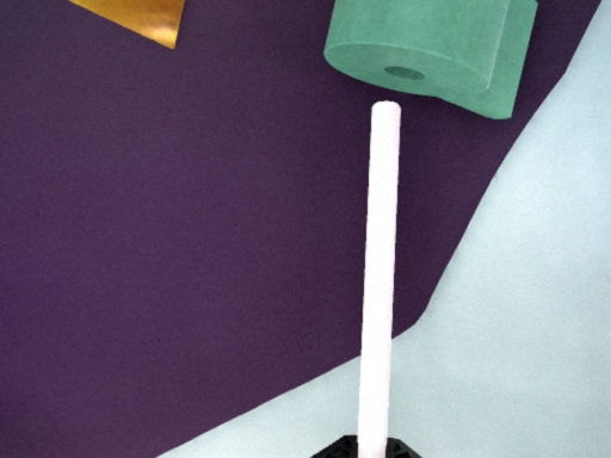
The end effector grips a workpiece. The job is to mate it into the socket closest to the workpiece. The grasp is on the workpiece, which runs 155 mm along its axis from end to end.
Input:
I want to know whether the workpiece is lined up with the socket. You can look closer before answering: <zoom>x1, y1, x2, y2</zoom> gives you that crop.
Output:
<zoom>310, 0, 480, 170</zoom>
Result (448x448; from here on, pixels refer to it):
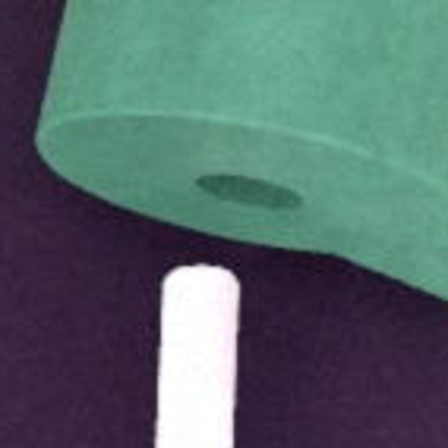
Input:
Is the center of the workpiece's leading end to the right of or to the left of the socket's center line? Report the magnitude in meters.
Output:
left, 0.003 m
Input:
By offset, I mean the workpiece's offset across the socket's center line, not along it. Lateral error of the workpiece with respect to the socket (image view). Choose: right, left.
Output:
Left
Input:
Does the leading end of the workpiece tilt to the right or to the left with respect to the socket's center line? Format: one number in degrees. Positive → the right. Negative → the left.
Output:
-10
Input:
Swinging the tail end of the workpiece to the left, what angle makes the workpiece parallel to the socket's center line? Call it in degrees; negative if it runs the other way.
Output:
10
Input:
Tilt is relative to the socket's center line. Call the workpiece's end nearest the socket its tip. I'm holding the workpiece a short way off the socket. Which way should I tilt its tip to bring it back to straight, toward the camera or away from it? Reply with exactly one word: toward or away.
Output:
toward
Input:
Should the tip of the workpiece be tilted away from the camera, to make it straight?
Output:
No
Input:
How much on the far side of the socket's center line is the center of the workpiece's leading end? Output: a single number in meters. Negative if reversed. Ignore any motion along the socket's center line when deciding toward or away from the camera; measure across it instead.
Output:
0.001
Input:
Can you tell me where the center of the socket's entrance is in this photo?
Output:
[248, 192]
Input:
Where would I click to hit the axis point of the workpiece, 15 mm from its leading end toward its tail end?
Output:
[196, 402]
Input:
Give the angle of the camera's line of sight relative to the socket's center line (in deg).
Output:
76°
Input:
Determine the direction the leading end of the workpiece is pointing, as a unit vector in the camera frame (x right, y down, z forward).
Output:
[0.05, -1.00, 0.07]
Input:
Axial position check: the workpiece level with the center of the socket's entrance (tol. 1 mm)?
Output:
no
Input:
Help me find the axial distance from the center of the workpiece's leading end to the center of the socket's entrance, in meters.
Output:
0.010 m
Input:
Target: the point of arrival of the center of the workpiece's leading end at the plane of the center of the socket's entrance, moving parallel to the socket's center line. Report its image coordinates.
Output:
[221, 189]
